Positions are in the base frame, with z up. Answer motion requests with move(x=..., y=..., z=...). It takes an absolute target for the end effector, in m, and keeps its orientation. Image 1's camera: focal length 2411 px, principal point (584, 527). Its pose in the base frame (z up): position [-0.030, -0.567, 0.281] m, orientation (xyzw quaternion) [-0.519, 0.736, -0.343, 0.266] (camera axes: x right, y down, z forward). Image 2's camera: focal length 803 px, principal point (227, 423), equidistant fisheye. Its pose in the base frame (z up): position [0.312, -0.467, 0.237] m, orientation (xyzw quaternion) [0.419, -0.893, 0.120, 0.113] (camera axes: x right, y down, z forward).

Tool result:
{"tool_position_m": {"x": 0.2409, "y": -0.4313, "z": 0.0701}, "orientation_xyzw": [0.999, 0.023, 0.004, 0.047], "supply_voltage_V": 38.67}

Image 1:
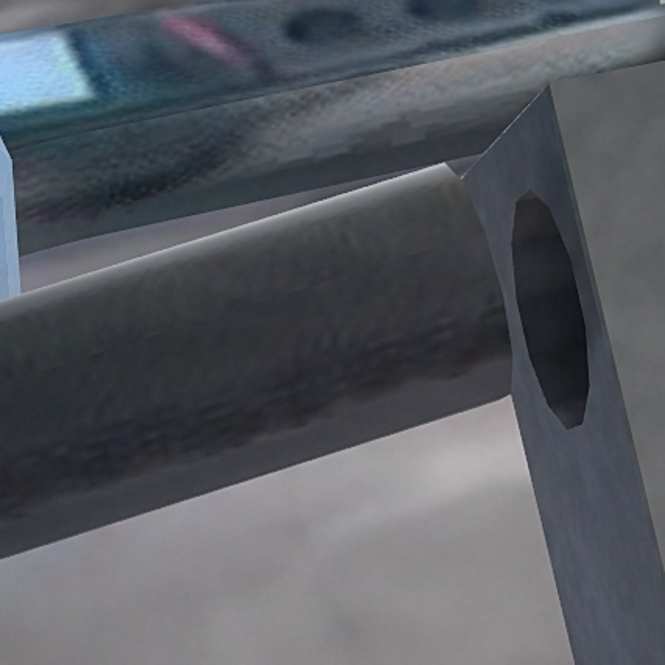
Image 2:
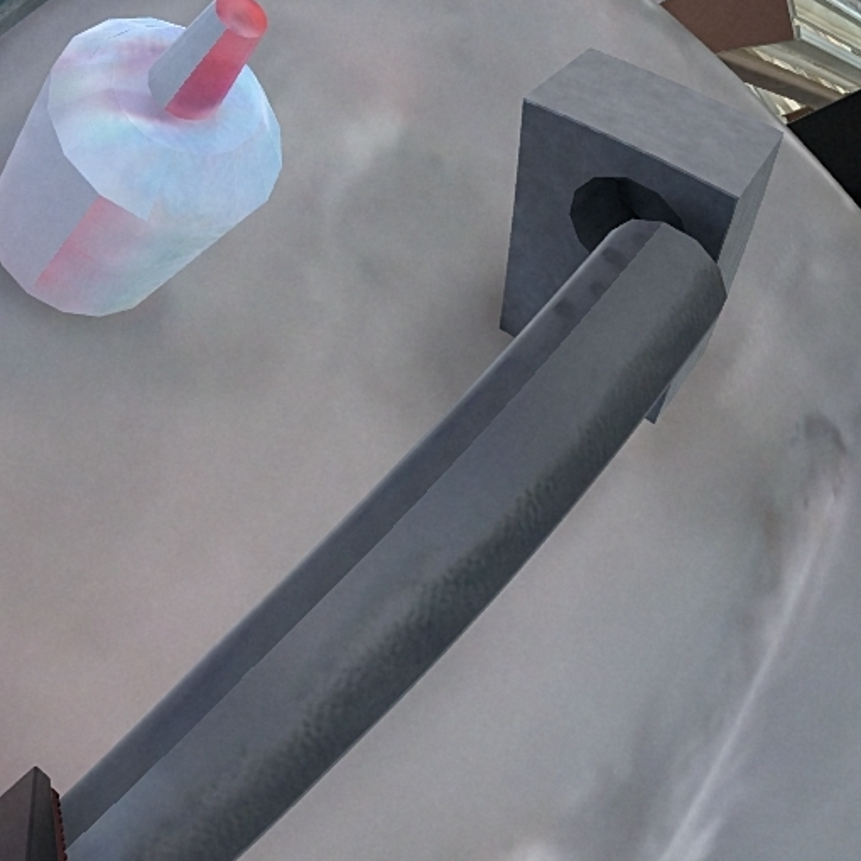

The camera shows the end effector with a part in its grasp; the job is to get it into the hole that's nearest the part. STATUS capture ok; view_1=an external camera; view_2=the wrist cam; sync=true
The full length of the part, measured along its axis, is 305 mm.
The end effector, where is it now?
{"x": 0.2409, "y": -0.4313, "z": 0.0701}
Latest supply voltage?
38.67 V
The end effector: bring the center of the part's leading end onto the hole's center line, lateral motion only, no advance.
move(x=0.2521, y=-0.4313, z=0.0550)
